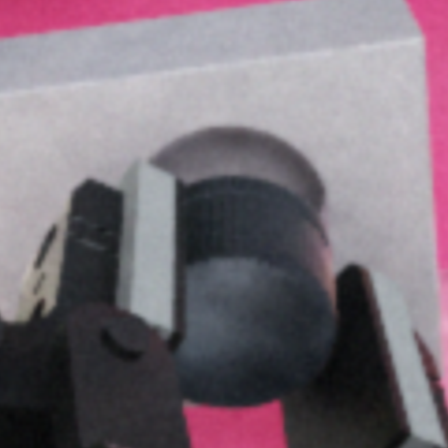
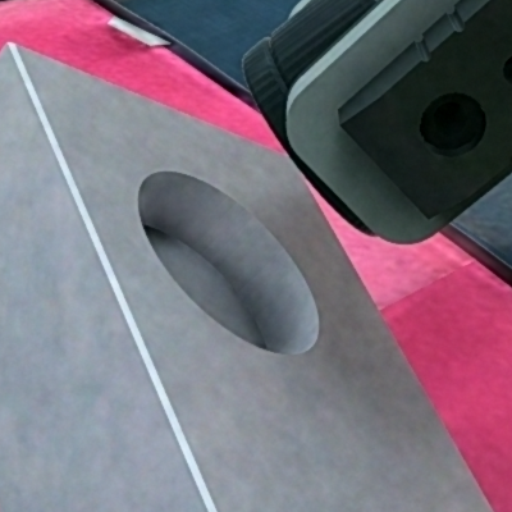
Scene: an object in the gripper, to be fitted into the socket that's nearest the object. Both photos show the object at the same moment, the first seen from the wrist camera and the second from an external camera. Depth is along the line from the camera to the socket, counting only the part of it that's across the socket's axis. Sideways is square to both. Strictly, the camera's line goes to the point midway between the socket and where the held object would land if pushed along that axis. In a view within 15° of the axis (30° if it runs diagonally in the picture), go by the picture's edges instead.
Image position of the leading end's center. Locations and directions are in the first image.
(233,256)
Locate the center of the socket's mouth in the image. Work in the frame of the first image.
(228,221)
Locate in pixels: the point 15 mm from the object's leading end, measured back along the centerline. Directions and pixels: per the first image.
(233,324)
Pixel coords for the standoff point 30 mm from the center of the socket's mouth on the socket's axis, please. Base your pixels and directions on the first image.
(229,314)
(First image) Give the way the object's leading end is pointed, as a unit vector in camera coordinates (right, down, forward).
[-0.01, -0.63, 0.78]
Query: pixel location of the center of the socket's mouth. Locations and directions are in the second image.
(233,260)
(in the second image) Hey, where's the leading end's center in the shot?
(311,148)
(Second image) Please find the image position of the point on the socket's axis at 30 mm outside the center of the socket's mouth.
(386,109)
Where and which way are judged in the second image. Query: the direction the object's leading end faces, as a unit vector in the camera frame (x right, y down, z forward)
[-0.78, 0.54, 0.31]
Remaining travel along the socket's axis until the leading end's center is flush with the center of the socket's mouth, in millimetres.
20 mm
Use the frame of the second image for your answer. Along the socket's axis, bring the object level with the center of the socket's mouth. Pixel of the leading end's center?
(211,249)
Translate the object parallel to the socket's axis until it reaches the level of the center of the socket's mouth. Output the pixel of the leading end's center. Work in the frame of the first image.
(232,198)
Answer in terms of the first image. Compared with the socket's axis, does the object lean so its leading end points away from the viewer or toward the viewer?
toward
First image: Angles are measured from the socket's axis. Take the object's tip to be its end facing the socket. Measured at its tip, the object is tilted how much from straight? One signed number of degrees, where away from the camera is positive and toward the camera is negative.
-10.4°
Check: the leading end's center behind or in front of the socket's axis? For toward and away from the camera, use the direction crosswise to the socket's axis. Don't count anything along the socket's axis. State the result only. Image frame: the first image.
in front
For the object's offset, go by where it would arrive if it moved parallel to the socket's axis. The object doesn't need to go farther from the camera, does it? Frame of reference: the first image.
Yes, it does.
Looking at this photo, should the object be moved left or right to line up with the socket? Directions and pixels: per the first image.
It should be moved left.
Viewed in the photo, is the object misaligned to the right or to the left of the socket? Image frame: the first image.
Right
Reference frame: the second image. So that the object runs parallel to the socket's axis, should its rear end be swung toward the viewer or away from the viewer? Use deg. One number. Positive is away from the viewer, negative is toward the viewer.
-7.4
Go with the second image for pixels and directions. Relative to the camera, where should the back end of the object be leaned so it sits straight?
Toward the camera
